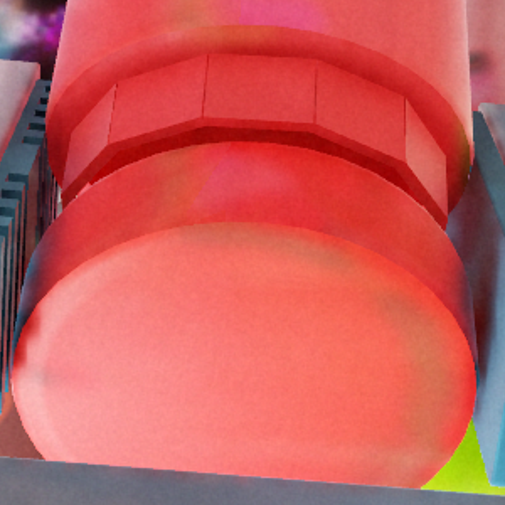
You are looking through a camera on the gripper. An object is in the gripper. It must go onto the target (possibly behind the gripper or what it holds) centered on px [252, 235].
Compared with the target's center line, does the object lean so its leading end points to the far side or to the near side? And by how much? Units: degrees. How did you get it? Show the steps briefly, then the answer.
If it were straight, the object would be seen about 60° from end-on
It's seen about 45° from end-on
Its tail end leans 60 - 45 = 15° to the near side, so its leading end points to the far side
So: Far side, 15 deg
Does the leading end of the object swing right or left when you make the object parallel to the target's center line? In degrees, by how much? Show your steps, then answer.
Leading end at [247, 313]
10 mm back along its center line: [244, 384]
If it were straight, that would be at [241, 399]
The difference has a component of 1.7 px right
At about 9.89 px/mm, that's 1.7 / 9.89 = 0.2 mm
Its tail end leans asin(0.2 / 10) = 1° that way, so its leading end points left
So: Right, 1 deg
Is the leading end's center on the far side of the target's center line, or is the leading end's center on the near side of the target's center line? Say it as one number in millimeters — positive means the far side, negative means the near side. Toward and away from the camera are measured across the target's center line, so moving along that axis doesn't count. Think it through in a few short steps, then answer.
Leading end at [247, 313], target at [252, 235]
Gap along the axis ≈ 6.5 mm
Pushed straight on, it lands at [250, 260]
Its miss has a component of 25.2 px to the far side
Scale that way ≈ 5.03 px/mm
Offset = 25.2 / 5.03 = 5.0 mm
So: 5.0
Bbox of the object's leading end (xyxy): [25, 136, 471, 460]
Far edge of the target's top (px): [246, 331]
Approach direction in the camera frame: [0.05, -0.77, 0.64]
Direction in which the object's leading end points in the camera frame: [0.02, -0.58, 0.82]
